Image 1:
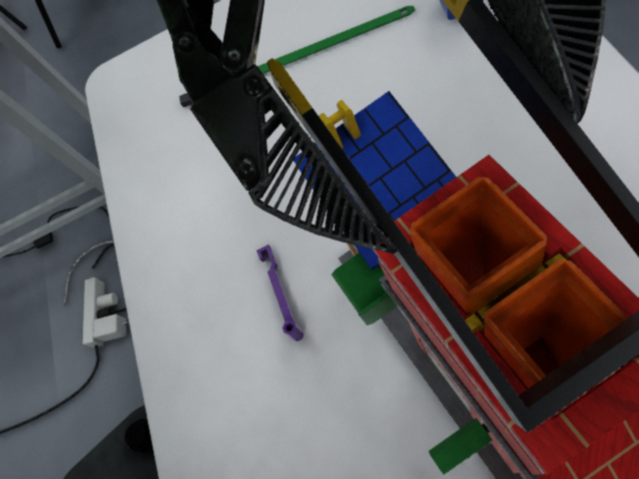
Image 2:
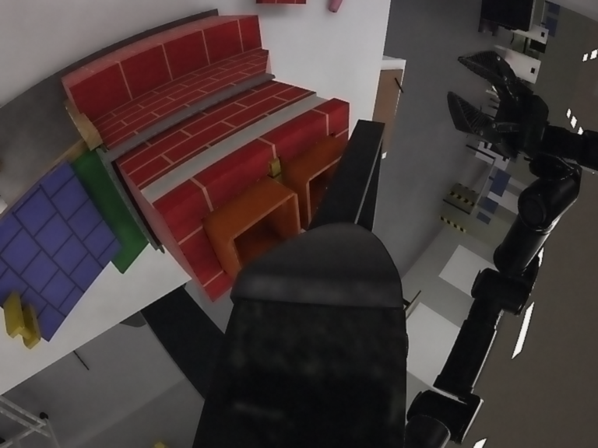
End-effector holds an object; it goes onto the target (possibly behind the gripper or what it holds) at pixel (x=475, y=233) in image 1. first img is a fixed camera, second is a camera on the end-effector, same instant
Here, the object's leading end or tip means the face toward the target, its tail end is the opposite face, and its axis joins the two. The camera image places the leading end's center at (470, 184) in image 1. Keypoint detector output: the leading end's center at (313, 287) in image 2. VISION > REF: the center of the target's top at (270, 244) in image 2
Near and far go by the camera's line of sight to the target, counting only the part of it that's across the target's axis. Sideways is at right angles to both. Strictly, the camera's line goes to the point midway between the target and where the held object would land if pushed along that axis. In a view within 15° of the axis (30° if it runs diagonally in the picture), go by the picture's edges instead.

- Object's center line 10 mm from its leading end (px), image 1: (477, 179)
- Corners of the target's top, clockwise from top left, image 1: (404, 227), (483, 171), (553, 240), (466, 302)
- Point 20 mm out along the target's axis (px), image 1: (474, 212)
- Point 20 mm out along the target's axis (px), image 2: (300, 266)
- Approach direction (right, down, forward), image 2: [-0.72, -0.48, 0.50]
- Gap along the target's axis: 33 mm
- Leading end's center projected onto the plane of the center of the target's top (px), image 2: (262, 247)
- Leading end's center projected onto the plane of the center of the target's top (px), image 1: (472, 222)
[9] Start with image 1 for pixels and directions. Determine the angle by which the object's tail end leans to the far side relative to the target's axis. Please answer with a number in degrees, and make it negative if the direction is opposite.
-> -18
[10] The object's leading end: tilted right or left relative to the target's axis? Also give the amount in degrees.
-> 15 degrees left
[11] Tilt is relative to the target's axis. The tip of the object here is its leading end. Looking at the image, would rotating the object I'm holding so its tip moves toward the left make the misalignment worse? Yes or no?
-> Yes
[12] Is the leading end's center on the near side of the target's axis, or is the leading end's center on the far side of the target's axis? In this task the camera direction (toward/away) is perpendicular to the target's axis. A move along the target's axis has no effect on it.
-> Far side
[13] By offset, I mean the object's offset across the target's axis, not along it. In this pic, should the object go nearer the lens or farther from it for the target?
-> Nearer
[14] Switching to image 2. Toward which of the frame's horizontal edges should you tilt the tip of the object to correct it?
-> Toward the top edge
